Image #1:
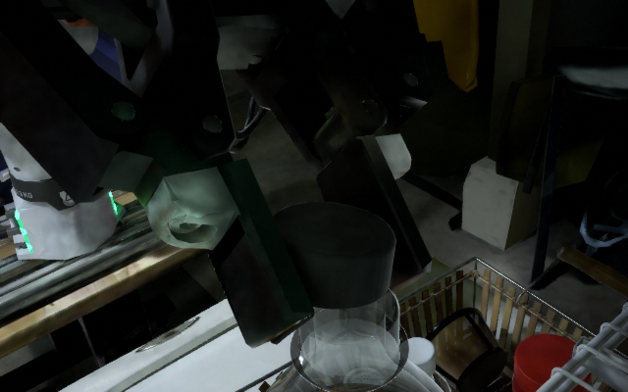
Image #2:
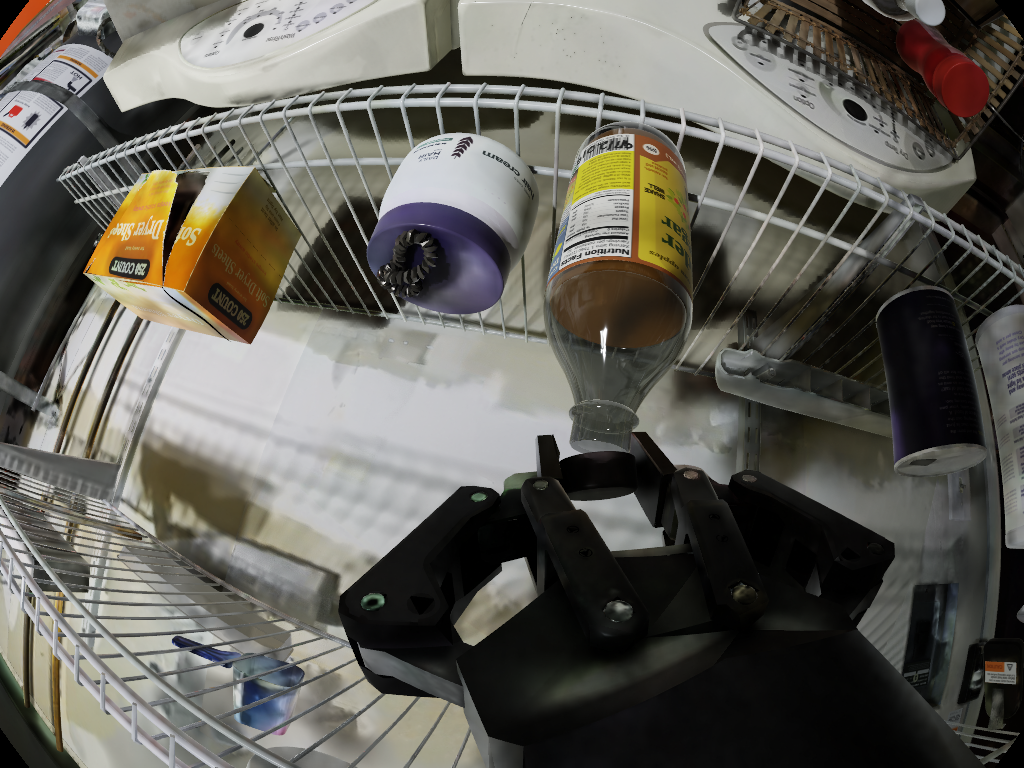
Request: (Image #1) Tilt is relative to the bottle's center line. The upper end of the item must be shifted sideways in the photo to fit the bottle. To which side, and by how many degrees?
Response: Left, 11°
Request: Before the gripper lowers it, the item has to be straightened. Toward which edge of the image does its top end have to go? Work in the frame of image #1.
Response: Left
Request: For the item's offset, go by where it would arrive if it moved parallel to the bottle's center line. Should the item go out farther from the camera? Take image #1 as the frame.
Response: No
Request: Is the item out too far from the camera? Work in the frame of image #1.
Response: Yes
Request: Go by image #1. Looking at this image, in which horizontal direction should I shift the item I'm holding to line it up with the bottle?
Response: To the right.
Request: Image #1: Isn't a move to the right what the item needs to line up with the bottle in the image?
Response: Yes
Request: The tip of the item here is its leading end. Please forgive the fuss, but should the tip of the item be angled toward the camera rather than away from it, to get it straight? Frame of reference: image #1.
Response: No
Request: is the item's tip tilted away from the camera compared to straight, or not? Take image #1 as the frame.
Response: no
